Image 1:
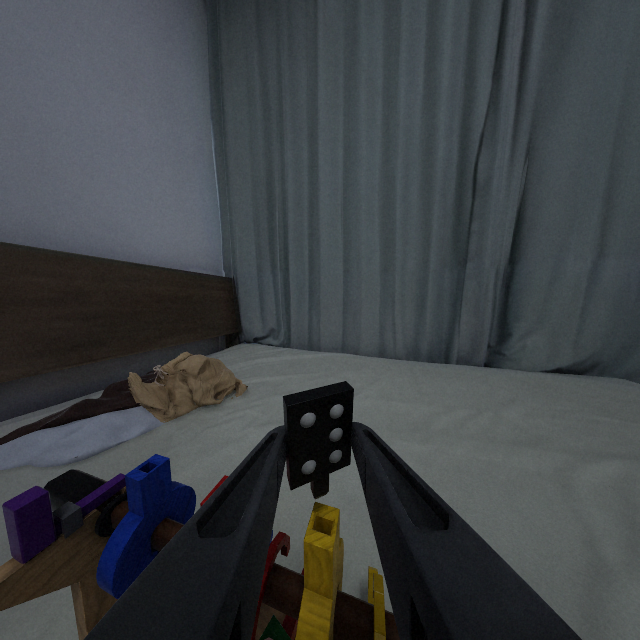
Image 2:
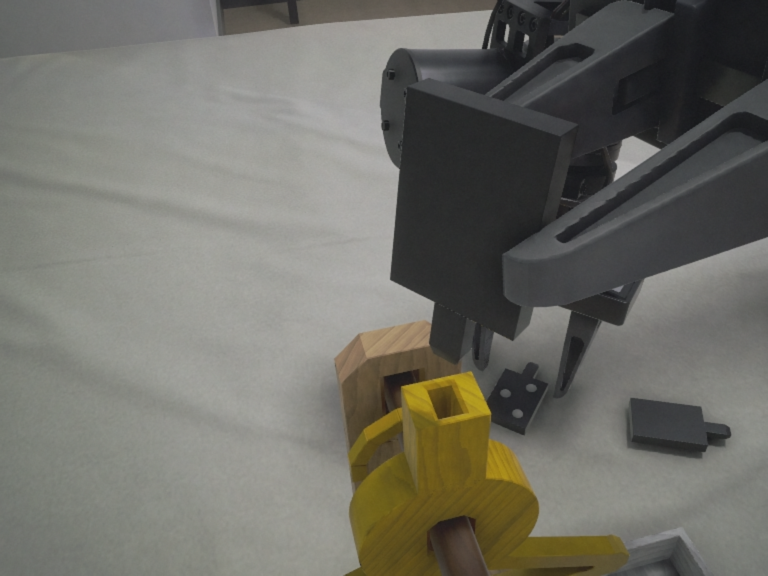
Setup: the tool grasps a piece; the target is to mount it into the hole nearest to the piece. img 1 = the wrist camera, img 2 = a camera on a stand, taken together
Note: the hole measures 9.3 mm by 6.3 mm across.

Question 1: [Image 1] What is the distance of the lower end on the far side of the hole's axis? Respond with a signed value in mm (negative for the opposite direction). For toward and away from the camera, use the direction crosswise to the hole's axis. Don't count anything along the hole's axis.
+0.4
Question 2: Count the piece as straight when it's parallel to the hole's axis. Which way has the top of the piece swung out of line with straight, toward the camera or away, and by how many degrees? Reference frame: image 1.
Toward the camera, 8°
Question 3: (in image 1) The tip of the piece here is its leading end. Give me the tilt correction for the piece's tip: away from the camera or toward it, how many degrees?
Toward the camera, 8°
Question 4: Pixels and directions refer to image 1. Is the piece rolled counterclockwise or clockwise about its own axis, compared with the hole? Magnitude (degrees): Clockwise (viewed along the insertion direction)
Counterclockwise, 38 deg
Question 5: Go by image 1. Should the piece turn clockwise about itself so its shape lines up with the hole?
Yes
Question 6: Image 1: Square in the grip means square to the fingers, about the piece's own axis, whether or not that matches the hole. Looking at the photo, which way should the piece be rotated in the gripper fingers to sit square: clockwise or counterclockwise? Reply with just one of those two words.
clockwise
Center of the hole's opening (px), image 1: x=322, y=523
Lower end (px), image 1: x=319, y=494
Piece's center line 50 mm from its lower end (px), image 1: x=319, y=406
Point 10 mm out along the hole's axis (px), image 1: x=322, y=505
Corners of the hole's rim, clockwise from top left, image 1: x=315, y=512, x=334, y=518, x=331, y=535, x=311, y=528
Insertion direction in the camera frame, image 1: [0.00, 1.00, 0.10]
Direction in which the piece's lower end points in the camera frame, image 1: [0.00, 0.97, 0.23]
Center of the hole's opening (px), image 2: x=445, y=399
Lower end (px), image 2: x=448, y=356
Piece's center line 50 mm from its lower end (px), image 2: x=483, y=142
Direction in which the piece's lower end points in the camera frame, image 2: [-0.07, 0.81, 0.58]
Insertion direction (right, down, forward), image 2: [0.05, 0.77, 0.64]
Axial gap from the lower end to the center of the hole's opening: 15.8 mm
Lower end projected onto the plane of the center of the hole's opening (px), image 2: x=447, y=404
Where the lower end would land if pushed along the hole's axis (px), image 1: x=319, y=522
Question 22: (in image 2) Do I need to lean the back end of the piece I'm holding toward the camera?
Yes.
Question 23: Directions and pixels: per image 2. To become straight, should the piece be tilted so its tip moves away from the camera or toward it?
It should be tilted so its tip moves away from the camera.
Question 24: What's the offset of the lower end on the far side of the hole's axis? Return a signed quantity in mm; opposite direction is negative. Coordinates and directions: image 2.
-1.5
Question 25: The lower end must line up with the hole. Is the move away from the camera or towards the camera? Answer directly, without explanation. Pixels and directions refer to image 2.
Away
